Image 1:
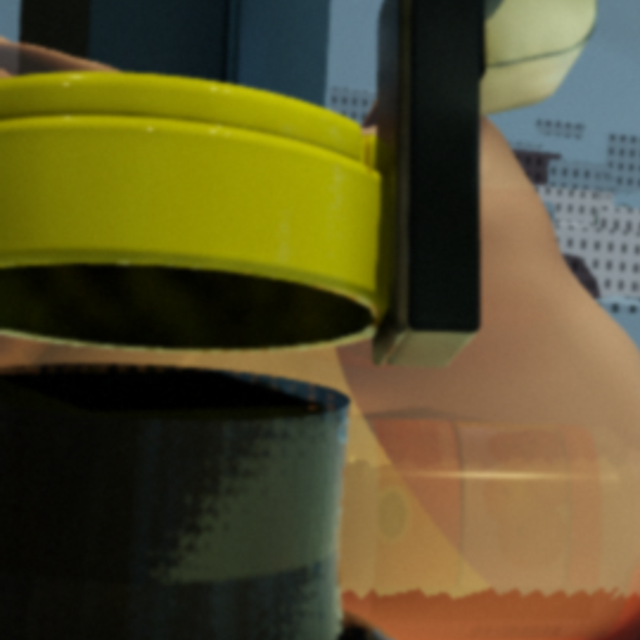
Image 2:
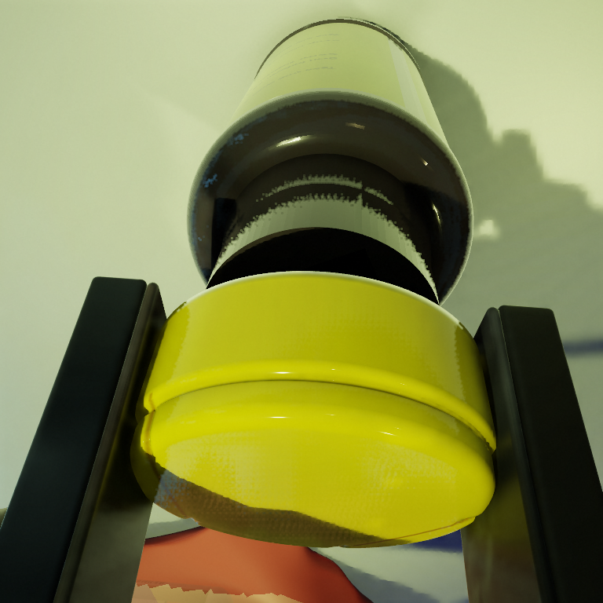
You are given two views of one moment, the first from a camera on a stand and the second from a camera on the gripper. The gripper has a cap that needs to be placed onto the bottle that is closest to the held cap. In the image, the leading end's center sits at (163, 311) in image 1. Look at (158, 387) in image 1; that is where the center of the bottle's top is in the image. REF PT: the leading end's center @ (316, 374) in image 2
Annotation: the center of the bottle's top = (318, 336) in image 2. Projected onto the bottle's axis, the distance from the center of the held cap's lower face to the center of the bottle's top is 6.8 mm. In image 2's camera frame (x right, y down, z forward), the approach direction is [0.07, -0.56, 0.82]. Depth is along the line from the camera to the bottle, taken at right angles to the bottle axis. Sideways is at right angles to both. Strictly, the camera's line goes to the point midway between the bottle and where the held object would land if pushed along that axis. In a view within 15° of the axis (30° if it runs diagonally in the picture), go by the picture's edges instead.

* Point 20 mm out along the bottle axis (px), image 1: (171, 166)
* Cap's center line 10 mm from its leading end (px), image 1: (170, 205)
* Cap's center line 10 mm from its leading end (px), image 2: (311, 449)
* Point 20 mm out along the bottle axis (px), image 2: (311, 452)
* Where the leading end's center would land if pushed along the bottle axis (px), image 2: (318, 341)
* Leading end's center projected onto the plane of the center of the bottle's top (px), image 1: (159, 386)
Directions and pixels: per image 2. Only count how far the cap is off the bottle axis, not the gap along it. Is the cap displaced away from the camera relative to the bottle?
Yes
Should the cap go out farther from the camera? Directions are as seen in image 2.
No
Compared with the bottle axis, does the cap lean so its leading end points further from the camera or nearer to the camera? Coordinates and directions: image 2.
Nearer
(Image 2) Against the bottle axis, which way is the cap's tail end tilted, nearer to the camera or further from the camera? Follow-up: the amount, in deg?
18 deg further
